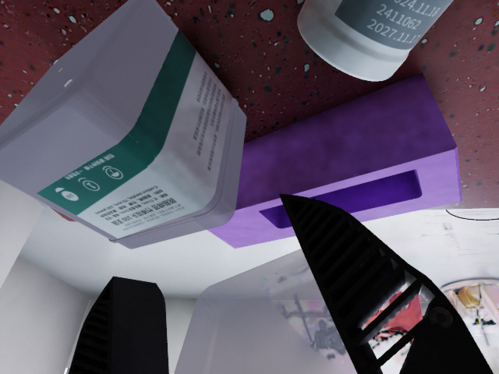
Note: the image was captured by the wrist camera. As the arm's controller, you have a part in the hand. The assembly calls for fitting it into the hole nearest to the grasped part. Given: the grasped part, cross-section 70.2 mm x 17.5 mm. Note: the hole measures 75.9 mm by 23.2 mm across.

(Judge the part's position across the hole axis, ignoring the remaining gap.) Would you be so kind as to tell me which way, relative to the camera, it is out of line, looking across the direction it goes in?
Away from the camera
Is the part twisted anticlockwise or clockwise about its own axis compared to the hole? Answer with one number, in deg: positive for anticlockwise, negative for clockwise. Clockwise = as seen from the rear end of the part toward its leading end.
0.8
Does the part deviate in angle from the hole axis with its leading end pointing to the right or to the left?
left
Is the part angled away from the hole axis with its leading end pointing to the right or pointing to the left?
left
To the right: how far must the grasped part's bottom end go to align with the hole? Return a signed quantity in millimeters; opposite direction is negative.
34.1
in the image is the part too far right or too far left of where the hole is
too far left
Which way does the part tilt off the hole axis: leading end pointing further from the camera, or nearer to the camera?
further
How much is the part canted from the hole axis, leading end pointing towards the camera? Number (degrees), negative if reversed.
-28.8
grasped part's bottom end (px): (268, 277)
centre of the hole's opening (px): (335, 204)
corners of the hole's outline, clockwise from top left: (258, 211), (416, 168), (423, 196), (278, 229)
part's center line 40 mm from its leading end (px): (265, 354)
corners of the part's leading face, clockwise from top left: (205, 287), (321, 239), (337, 266), (223, 309)
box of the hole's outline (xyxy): [258, 168, 423, 229]
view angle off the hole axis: 58.2°
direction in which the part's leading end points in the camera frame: [0.08, -0.43, 0.90]
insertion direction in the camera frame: [0.06, -0.81, 0.58]
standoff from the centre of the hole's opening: 32.9 mm
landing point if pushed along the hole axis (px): (269, 218)
